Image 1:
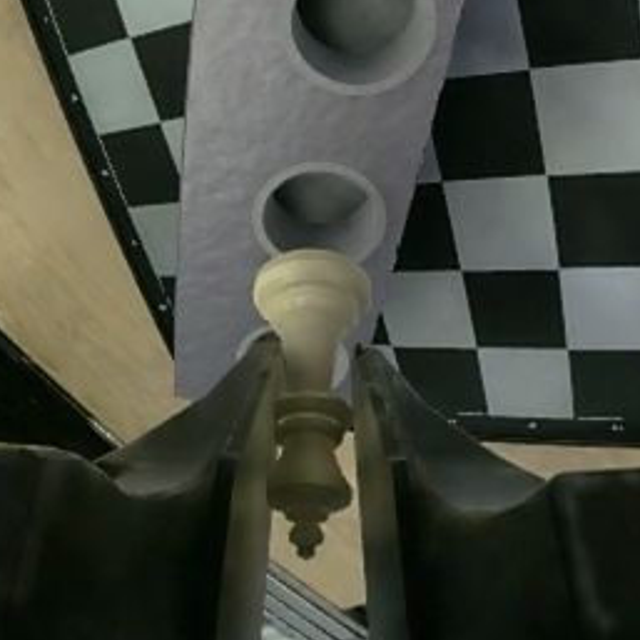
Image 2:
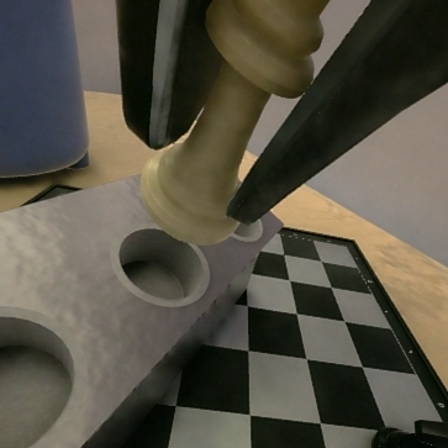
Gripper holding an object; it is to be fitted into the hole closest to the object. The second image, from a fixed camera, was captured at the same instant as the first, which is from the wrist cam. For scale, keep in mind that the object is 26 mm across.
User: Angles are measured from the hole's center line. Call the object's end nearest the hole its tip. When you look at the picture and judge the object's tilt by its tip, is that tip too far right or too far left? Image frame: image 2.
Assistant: The tip is too far right.
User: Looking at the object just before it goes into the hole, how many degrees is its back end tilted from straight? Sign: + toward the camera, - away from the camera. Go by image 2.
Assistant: +10°
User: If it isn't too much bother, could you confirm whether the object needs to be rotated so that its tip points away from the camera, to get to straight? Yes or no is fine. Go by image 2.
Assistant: No
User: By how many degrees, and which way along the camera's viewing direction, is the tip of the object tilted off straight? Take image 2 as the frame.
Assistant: 10° away from the camera
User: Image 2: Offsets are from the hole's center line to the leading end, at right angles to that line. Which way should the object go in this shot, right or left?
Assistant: It should go right.
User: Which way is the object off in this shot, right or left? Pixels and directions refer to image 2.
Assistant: It's off to the left.
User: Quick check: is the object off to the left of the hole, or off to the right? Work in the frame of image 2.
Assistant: It's off to the left.
